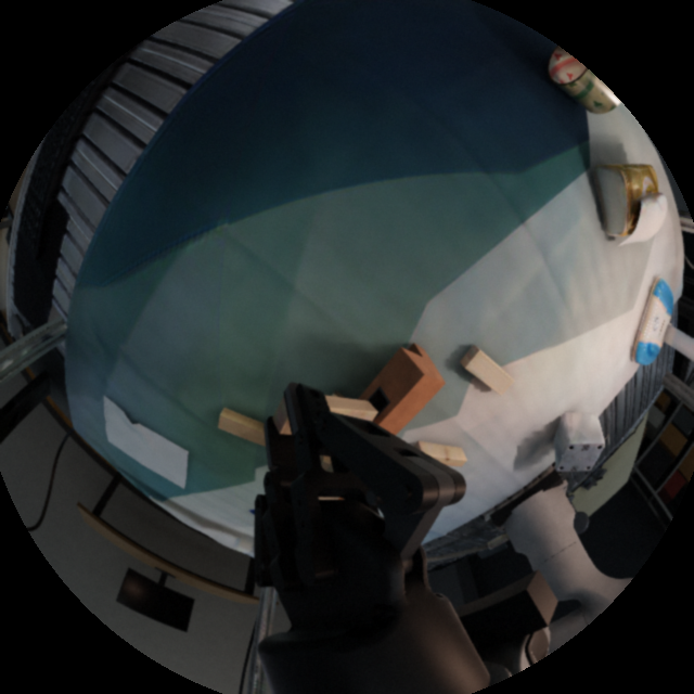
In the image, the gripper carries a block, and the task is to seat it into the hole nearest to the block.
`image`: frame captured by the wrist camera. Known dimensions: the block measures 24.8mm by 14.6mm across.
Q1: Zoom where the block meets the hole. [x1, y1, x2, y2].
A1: [260, 340, 410, 490]
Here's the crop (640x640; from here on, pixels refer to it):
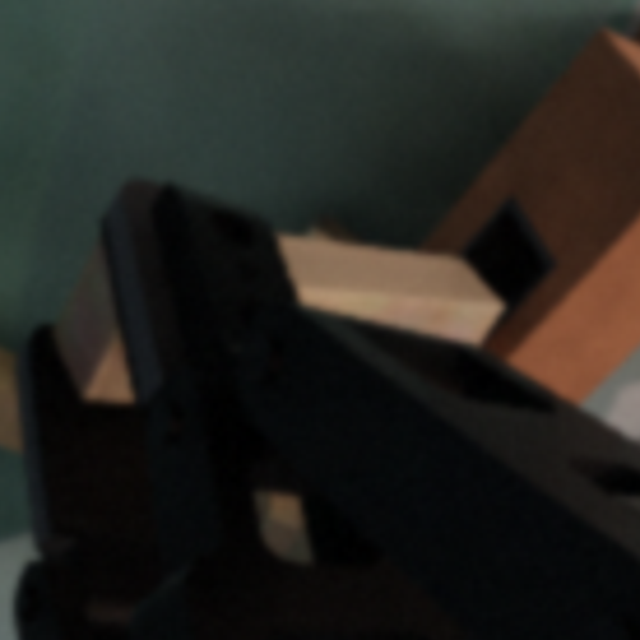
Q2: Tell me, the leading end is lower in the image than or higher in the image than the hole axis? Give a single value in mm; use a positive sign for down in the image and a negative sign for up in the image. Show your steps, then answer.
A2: Leading end at (449, 332), hole at (484, 284)
Gap along the axis ≈ 4.2 mm
Pushed straight in, it lands at (465, 334)
Its miss has a component of 52.4 px down in the image
Scale that way ≈ 5.27 px/mm
Offset = 52.4 / 5.27 = 9.9 mm
So: 9.9
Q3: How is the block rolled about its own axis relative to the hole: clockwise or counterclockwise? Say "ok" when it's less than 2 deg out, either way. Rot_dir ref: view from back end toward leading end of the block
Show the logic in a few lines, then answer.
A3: Across its leading end, its midline runs from (416, 380) to (484, 281)
Matched to the hole, that would run from (411, 373) to (490, 288)
So it's rolled about 9° counterclockwise
So: counterclockwise
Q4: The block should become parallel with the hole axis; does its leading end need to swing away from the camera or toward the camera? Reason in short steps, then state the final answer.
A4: Leading end at (449, 332)
50 mm back along its center line: (235, 318)
If it were straight, that would be at (226, 299)
The difference has a component of 11.0 px toward the camera
At about 3.57 px/mm, that's 11.0 / 3.57 = 3.1 mm
Its back end leans asin(3.1 / 50) = 4° that way, so its leading end points away from the camera
So: toward
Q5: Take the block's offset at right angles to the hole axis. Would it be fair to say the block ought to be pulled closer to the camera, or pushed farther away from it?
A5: pulled
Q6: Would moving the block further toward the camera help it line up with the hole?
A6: Yes
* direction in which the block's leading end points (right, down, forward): [0.71, 0.23, 0.66]
